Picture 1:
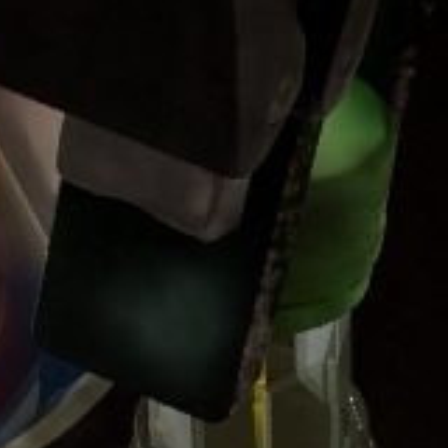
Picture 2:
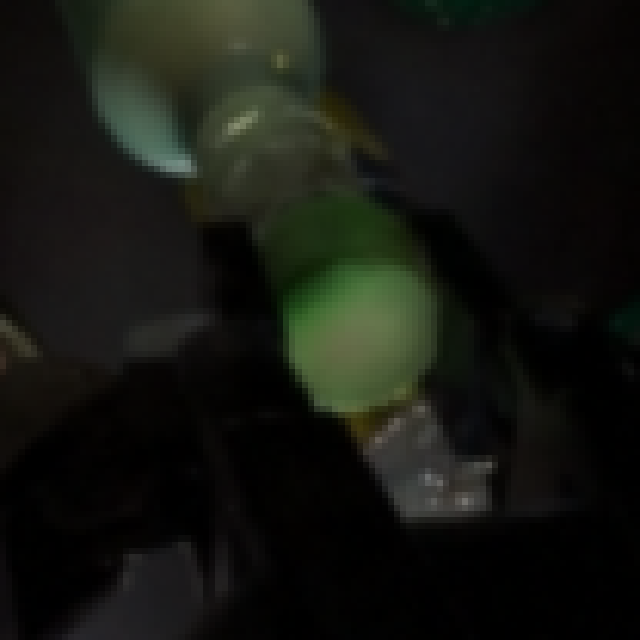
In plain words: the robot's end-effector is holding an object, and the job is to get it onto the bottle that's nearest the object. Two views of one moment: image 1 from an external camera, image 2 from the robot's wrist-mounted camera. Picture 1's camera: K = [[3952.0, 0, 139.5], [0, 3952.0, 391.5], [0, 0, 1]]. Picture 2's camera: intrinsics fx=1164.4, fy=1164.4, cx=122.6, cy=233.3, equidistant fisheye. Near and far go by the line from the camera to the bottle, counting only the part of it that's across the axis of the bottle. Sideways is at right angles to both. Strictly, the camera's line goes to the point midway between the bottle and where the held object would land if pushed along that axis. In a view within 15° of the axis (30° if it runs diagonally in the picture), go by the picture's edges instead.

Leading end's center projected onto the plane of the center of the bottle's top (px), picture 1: (245, 323)
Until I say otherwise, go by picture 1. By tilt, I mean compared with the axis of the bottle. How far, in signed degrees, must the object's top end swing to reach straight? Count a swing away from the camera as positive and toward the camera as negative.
-4°
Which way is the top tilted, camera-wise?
Away from the camera.
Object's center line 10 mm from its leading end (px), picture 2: (344, 307)
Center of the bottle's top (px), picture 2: (314, 240)
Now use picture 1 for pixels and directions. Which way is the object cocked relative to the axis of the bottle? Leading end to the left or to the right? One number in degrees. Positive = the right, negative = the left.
-9
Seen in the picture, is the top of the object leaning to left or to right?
right
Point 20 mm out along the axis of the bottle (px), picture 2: (358, 316)
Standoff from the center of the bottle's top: 8.5 mm
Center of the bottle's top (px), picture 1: (248, 326)
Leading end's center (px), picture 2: (329, 273)
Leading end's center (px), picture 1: (243, 258)
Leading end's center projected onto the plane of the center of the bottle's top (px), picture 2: (311, 243)
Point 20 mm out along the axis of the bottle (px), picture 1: (243, 171)
